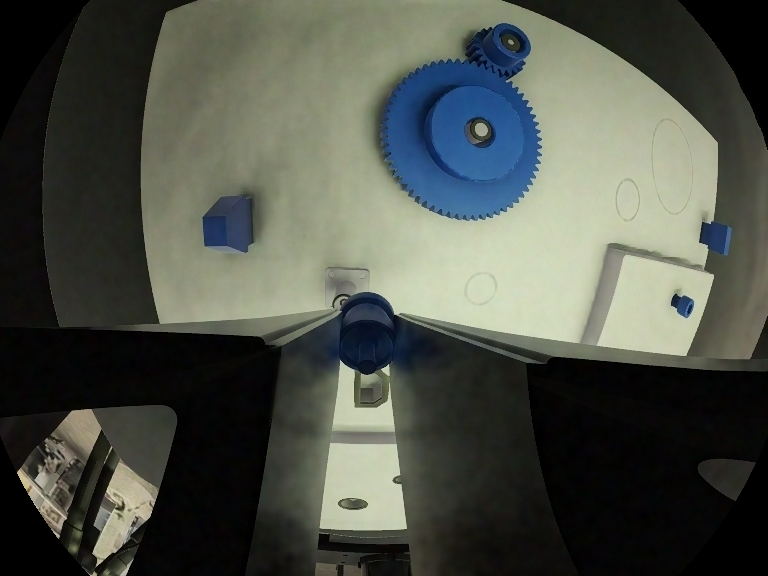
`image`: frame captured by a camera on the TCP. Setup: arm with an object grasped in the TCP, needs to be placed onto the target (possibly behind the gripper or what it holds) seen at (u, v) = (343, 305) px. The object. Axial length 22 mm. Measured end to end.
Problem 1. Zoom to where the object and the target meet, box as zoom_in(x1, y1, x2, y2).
zoom_in(260, 250, 430, 420)
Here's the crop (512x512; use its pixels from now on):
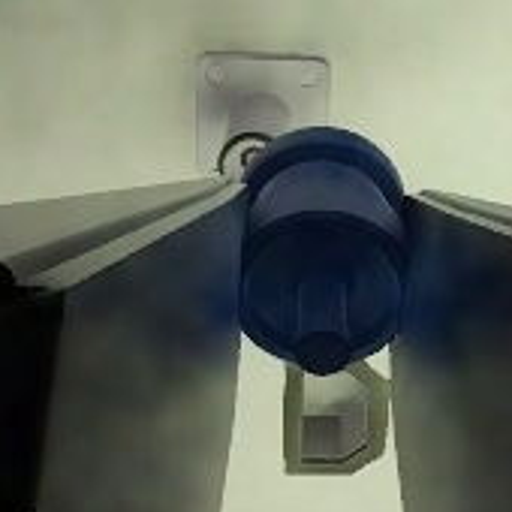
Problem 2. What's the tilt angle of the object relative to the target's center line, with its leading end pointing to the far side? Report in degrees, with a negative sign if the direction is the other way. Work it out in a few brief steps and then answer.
If it were straight, the object would be seen about 26° from end-on
It's seen about 26° from end-on
Its tail end leans 26 - 26 = 0°
Answer: 0
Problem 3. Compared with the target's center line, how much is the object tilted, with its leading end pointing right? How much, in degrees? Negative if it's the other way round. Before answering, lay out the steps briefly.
Leading end at (320, 202)
20 mm back along its center line: (323, 333)
If it were straight, that would be at (321, 333)
The difference has a component of 1.7 px right
At about 14.96 px/mm, that's 1.7 / 14.96 = 0.1 mm
Its tail end leans asin(0.1 / 20) = 0° that way
Answer: 0
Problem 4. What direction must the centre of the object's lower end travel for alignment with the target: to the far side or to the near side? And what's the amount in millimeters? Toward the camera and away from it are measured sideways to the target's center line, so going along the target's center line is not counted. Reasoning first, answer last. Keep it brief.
Leading end at (320, 202), target at (252, 167)
Gap along the axis ≈ 24.2 mm
Pushed straight on, it lands at (320, 108)
Its miss has a component of 65.2 px to the near side
Scale that way ≈ 8.05 px/mm
Offset = 65.2 / 8.05 = 8.1 mm
Answer: far side, 8.1 mm
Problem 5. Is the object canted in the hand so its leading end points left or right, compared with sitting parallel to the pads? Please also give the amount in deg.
0°
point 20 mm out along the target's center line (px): (238, 251)
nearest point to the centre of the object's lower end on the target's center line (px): (234, 273)
